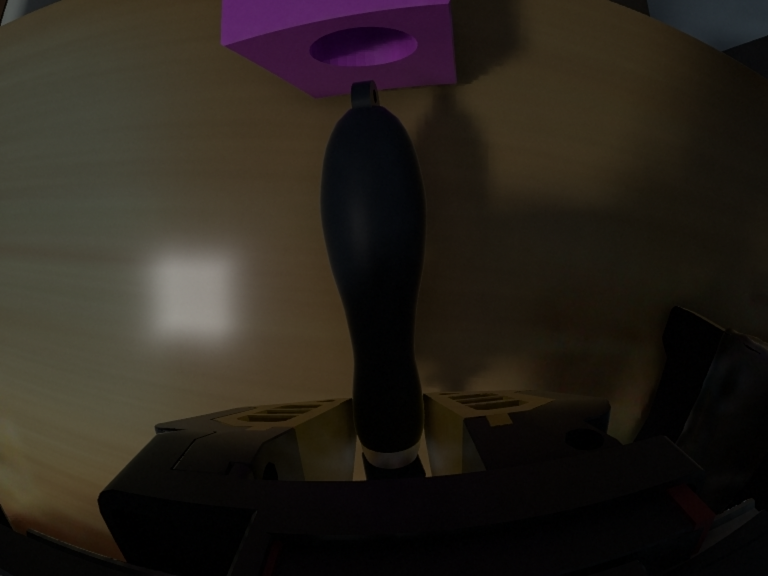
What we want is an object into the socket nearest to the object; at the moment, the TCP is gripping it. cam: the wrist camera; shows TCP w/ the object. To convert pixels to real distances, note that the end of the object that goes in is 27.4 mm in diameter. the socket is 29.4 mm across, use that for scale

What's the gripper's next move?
It's lined up and straight, so push it straight in.
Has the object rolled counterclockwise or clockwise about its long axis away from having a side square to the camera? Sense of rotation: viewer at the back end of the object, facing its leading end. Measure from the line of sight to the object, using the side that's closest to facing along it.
Counterclockwise
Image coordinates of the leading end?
(364, 81)
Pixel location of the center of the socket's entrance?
(363, 48)
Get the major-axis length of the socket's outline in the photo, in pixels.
108 px
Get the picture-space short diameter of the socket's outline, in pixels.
39 px
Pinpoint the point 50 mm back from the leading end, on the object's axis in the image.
(377, 264)
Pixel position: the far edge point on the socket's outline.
(364, 66)
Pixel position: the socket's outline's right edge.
(417, 46)
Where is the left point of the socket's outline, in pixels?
(309, 53)
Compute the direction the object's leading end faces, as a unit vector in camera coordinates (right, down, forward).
[-0.07, -0.97, -0.23]
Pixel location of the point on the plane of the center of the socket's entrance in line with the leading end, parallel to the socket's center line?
(362, 48)
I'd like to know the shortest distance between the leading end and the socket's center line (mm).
0.4 mm
